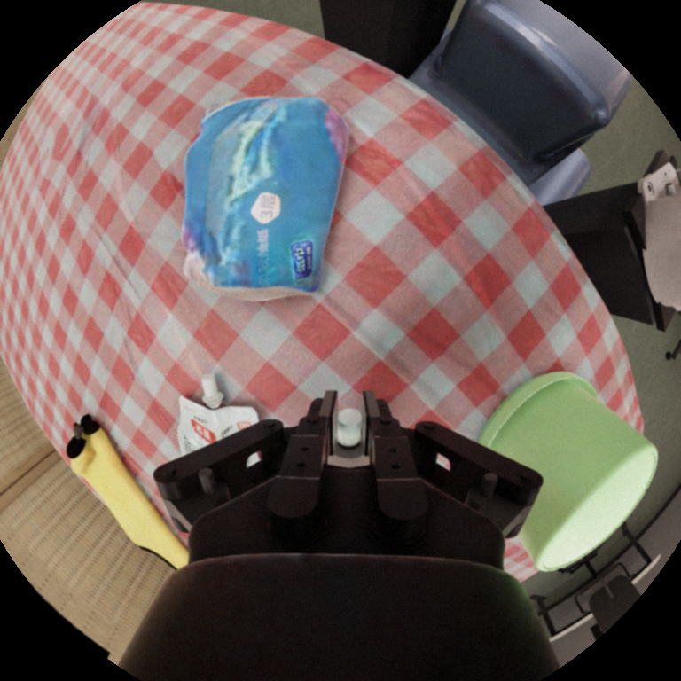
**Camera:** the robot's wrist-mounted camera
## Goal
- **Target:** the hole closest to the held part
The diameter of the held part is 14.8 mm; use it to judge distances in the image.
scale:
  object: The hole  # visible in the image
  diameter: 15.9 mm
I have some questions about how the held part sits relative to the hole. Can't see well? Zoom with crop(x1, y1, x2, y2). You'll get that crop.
crop(310, 390, 410, 490)
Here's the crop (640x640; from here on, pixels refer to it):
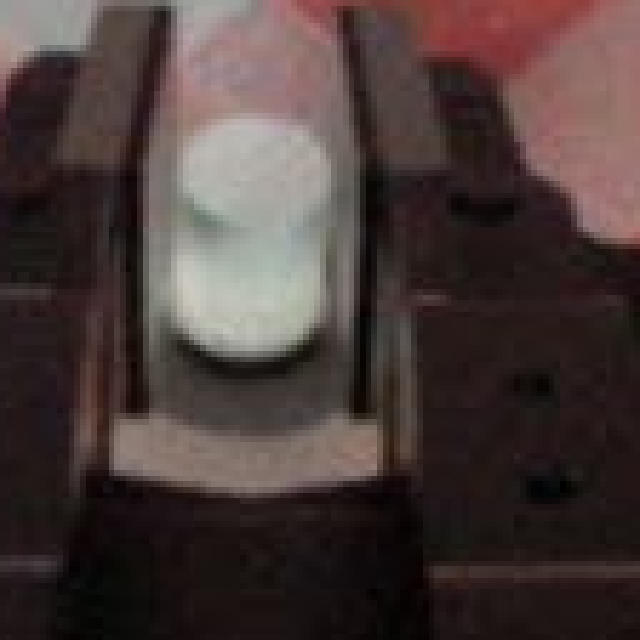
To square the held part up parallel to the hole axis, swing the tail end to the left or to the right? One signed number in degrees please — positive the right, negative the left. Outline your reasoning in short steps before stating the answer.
Leading end at (245, 297)
10 mm back along its center line: (251, 232)
If it were straight, that would be at (247, 242)
The difference has a component of 3.9 px to the right
At about 11.11 px/mm, that's 3.9 / 11.11 = 0.4 mm
Its tail end leans asin(0.4 / 10) = 2° that way, so its leading end points to the left
Final answer: -2
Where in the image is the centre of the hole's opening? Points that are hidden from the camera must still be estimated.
(248, 308)
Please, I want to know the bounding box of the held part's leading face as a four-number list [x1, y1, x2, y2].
[166, 238, 324, 360]
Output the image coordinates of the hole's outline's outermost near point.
(246, 380)
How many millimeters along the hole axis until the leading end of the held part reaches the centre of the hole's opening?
1.0 mm
